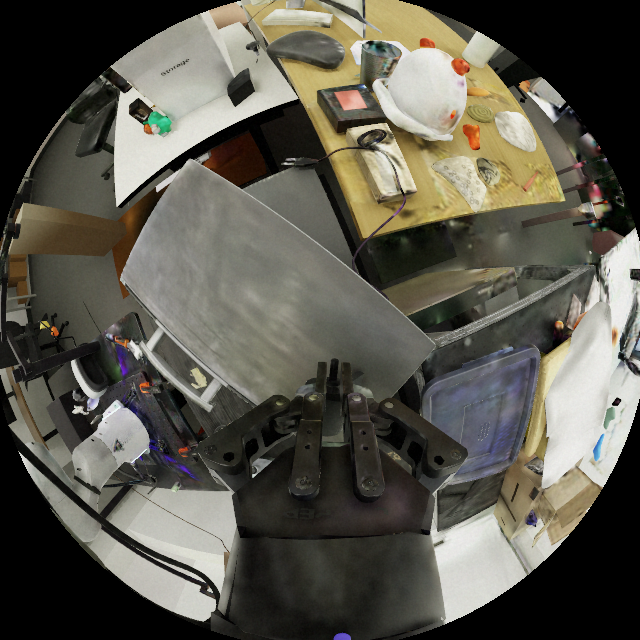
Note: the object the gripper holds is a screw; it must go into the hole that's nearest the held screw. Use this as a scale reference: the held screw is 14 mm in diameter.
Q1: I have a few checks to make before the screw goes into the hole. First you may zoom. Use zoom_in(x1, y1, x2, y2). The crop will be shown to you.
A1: zoom_in(270, 340, 370, 440)
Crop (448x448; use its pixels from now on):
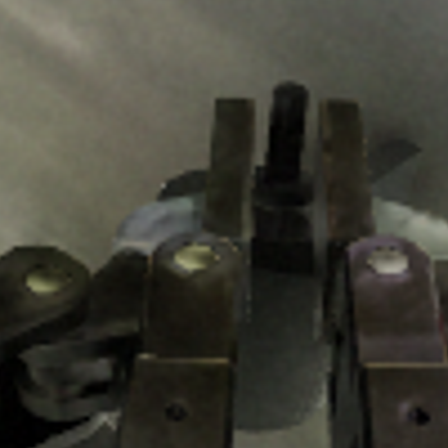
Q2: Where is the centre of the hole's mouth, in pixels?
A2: (268, 217)
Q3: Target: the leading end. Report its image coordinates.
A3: (278, 204)
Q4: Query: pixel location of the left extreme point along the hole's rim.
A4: (226, 206)
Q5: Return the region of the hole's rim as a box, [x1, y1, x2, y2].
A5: [226, 197, 311, 239]
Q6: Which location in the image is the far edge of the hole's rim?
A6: (273, 200)
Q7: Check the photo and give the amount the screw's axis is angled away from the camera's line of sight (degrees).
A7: 64°
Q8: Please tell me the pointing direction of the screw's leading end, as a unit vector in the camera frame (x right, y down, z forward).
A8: [-0.08, 0.98, 0.17]
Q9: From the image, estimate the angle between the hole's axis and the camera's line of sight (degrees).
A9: 65°
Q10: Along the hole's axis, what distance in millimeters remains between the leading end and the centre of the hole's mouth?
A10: 8.1 mm
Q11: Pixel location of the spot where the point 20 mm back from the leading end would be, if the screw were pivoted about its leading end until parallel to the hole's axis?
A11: (308, 98)
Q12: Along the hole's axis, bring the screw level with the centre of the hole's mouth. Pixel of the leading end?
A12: (266, 244)
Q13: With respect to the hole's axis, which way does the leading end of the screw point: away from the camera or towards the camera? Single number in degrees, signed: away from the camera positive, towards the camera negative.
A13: 2
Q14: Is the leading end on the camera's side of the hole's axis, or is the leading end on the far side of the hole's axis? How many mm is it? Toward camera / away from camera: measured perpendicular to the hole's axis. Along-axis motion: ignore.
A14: camera's side, 10.8 mm
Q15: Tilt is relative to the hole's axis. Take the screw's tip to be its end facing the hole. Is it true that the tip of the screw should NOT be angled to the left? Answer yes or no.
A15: no
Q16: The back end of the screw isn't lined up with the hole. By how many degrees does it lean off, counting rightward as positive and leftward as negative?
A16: -9°
